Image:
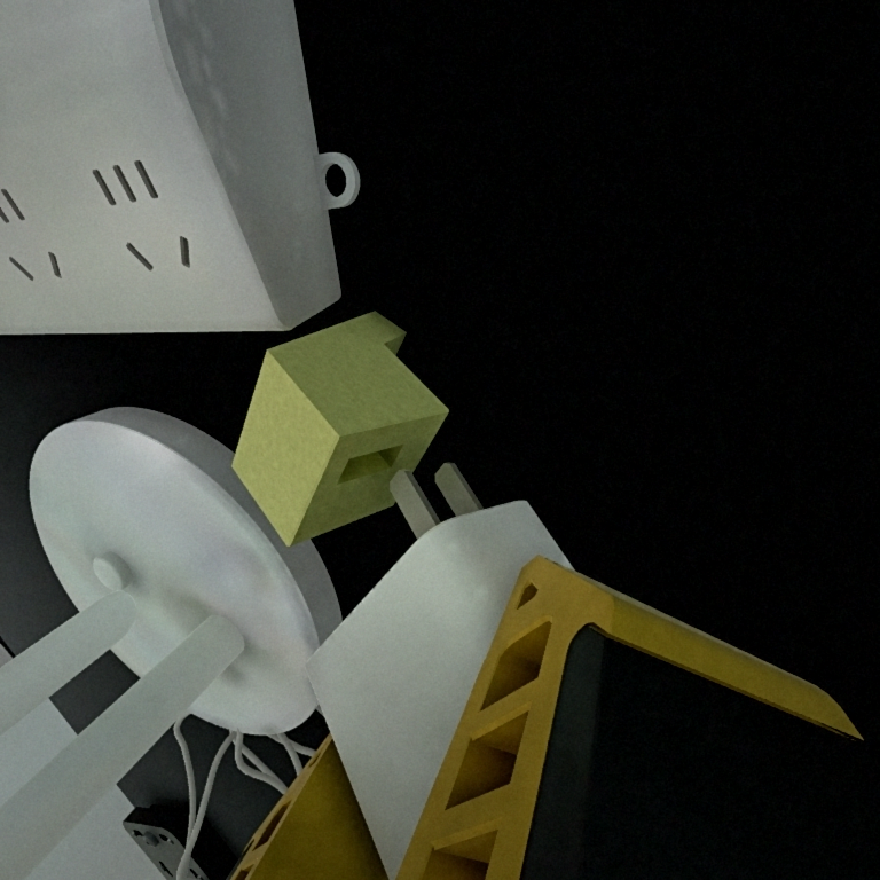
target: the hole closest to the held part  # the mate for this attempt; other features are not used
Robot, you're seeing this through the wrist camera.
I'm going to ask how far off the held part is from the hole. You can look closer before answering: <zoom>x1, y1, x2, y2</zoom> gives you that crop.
<zoom>290, 330, 630, 670</zoom>
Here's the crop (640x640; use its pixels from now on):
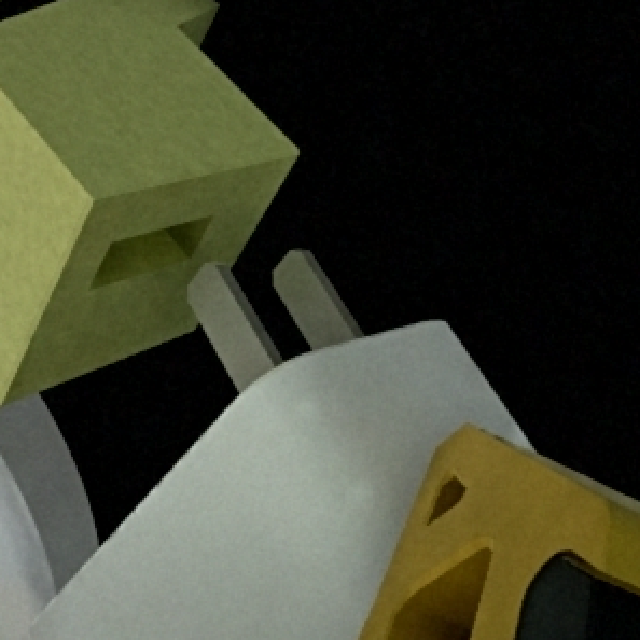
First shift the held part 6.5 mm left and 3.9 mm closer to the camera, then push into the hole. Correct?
Not yet. Tilt the held part's tail end 10 degrees right, pivoting on its leading end. Then make that move, and guide it straight in.
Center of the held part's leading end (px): (245, 266)
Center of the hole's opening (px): (153, 251)
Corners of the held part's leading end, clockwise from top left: (209, 256), (304, 242), (277, 275), (183, 292)
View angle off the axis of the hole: 65 degrees
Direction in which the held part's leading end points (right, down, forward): [-0.49, -0.76, 0.42]
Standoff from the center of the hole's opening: 6.9 mm
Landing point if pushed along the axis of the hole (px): (207, 224)
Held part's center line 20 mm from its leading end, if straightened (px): (366, 401)
